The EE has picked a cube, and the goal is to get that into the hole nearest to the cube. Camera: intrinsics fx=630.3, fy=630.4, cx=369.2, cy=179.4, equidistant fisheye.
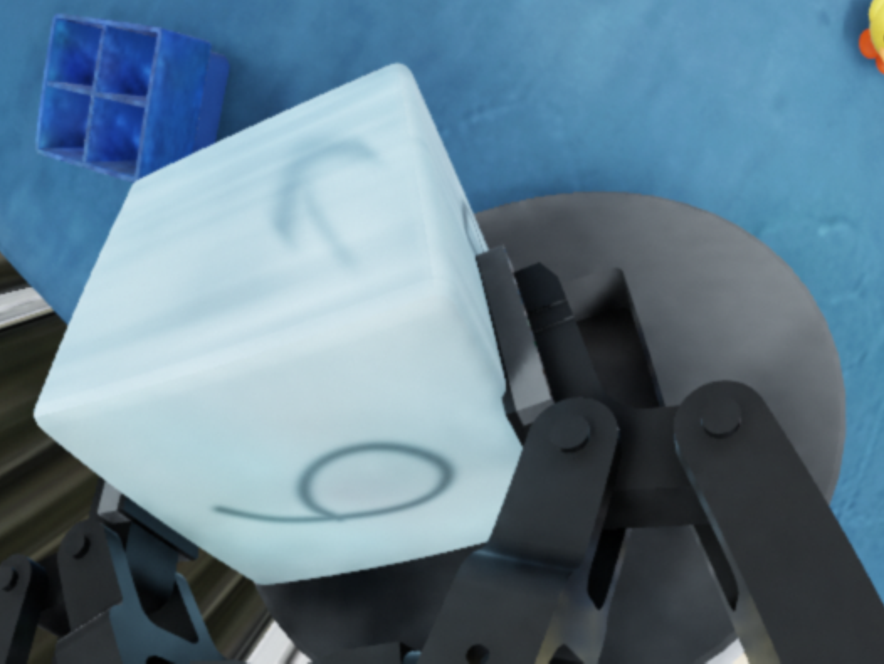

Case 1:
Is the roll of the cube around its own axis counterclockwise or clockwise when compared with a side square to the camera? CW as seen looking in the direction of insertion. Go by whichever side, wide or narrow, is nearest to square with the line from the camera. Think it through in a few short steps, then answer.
Across its leading end, its midline runs from (268, 462) to (531, 387)
Square to the camera, that would run from (277, 510) to (505, 346)
So it's rolled about 25° clockwise
=> clockwise
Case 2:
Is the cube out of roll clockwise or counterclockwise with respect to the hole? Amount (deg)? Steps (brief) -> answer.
Across its leading end, its midline runs from (268, 462) to (531, 387)
Matched to the hole, that would run from (270, 450) to (534, 401)
So it's rolled about 7° counterclockwise
=> 7° counterclockwise
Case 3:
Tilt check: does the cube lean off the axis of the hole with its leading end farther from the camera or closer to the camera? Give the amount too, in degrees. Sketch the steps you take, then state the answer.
If it were straight, the cube would be seen about 40° from end-on
It's seen about 39° from end-on
Its tail end leans 40 - 39 = 1° closer to the camera, so its leading end points farther from the camera
=> 1° farther
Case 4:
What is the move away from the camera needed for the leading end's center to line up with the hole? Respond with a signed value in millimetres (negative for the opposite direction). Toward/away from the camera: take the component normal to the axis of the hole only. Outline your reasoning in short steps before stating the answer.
Leading end at (393, 431), hole at (516, 398)
Gap along the axis ≈ 15.8 mm
Pushed straight in, it lands at (416, 461)
Its miss has a component of 5.4 px closer to the camera
Scale that way ≈ 3.05 px/mm
Offset = 5.4 / 3.05 = 1.8 mm
=> 1.8
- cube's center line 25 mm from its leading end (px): (349, 371)
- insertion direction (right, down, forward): [0.40, 0.77, 0.49]
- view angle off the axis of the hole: 37°
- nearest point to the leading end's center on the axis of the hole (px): (500, 363)
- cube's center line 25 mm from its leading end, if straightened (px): (349, 370)
